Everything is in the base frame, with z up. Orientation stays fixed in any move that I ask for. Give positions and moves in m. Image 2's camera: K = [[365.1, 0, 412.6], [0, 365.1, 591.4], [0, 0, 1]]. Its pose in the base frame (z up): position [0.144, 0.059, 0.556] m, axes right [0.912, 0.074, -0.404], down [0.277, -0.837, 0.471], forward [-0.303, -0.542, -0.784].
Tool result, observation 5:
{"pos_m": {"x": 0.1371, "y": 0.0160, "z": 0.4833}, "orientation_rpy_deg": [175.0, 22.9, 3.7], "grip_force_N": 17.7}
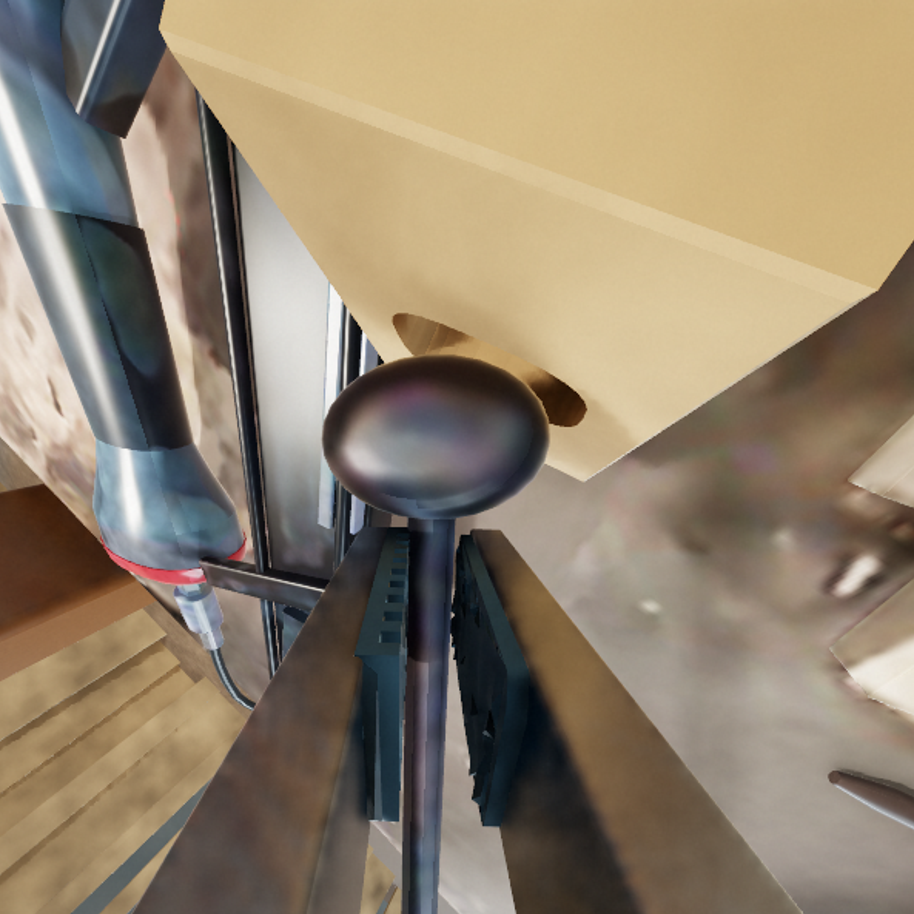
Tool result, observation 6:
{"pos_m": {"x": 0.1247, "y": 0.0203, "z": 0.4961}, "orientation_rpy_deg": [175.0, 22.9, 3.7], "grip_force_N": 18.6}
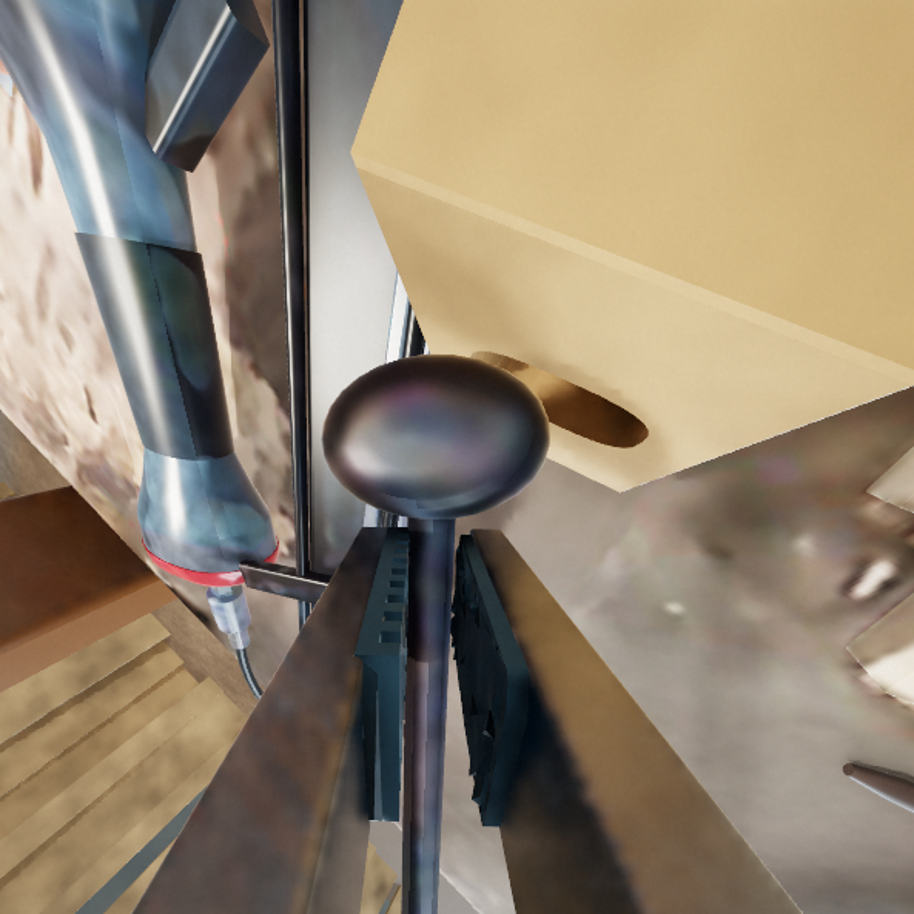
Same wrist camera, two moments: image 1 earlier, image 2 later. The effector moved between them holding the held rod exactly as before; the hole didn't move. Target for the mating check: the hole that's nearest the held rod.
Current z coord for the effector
0.4961 m
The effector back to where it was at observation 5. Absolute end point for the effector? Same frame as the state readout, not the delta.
{"x": 0.1371, "y": 0.0160, "z": 0.4833}
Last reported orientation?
[175.0, 22.9, 3.7]
